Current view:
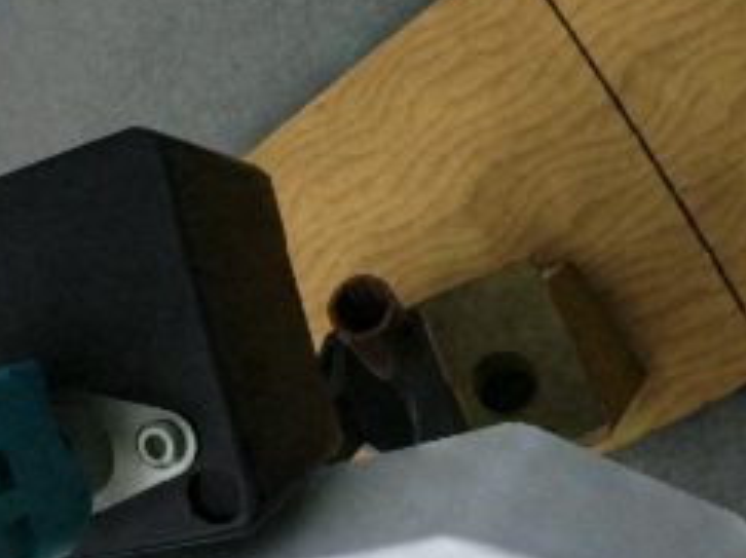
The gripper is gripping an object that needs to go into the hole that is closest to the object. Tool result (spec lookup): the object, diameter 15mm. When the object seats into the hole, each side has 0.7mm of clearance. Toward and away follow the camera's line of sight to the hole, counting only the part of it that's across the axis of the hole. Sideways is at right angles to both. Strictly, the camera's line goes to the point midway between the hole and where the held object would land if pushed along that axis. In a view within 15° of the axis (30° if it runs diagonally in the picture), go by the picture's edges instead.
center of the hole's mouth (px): (504,381)
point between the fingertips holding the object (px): (375,321)
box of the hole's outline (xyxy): [472, 350, 537, 413]
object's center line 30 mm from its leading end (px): (360,306)
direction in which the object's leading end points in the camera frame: [0.24, 0.52, 0.82]
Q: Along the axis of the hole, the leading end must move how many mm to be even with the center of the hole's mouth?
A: Hard to tell when looking along the axis: about 7 to 29 mm. A look from the side would help.
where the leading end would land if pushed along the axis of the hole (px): (405,364)
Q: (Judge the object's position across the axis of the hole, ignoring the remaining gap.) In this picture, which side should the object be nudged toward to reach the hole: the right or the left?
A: It should be nudged toward the right.
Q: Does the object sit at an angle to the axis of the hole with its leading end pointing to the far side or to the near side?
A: near side
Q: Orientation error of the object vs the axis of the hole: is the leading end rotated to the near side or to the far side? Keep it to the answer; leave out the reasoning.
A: near side
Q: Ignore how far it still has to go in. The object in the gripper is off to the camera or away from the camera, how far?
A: Away from the camera, 16.4 mm.
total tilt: 4°
